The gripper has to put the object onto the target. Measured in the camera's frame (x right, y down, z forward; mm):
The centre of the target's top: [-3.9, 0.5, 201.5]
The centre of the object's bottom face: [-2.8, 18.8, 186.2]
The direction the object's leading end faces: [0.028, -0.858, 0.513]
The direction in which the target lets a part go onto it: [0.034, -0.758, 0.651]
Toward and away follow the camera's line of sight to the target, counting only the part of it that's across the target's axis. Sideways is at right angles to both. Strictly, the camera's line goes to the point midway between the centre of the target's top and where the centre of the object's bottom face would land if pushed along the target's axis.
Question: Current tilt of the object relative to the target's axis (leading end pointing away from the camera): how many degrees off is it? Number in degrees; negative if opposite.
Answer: -10
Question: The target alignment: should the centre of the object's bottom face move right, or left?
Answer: Left
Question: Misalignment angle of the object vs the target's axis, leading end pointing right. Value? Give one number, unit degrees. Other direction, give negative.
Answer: -1
